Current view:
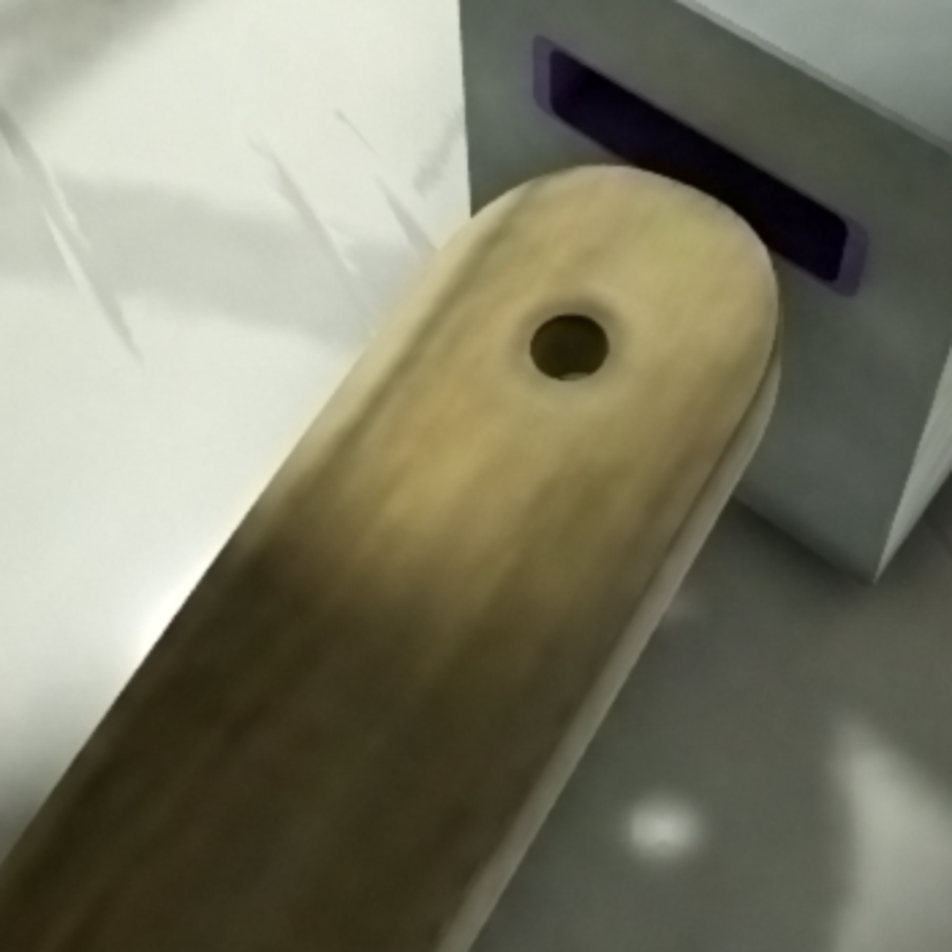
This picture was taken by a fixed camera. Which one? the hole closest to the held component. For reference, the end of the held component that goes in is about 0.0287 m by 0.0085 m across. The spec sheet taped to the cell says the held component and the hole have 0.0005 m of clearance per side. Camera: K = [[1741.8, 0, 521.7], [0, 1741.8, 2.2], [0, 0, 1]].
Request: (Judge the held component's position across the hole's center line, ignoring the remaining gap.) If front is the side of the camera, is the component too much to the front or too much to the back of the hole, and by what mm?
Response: Too much to the back, 1.7 mm.
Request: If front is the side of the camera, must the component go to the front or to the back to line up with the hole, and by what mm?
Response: To the front, 1.7 mm.
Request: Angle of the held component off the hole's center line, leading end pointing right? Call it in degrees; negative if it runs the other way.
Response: -8
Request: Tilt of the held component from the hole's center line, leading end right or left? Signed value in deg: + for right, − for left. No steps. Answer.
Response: -8
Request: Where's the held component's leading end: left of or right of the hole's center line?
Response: Right
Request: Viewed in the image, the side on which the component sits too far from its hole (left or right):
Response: Right
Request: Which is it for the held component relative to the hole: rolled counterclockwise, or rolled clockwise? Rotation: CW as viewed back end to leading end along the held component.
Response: Counterclockwise
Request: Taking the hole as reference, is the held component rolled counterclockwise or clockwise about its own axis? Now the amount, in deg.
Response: 5° counterclockwise
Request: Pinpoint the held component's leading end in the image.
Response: (682, 207)
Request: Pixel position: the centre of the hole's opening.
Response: (689, 164)
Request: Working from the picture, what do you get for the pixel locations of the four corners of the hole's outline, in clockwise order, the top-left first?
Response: (549, 44), (850, 222), (835, 288), (549, 113)
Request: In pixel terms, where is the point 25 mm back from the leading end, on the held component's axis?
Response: (532, 445)
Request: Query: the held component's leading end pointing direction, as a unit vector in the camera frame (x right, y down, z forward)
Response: [0.51, -0.65, 0.57]
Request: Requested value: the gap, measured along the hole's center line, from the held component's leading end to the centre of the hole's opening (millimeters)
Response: 2.5
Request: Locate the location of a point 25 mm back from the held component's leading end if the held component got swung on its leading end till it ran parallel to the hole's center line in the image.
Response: (493, 420)
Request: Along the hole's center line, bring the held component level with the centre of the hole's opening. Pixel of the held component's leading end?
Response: (700, 187)
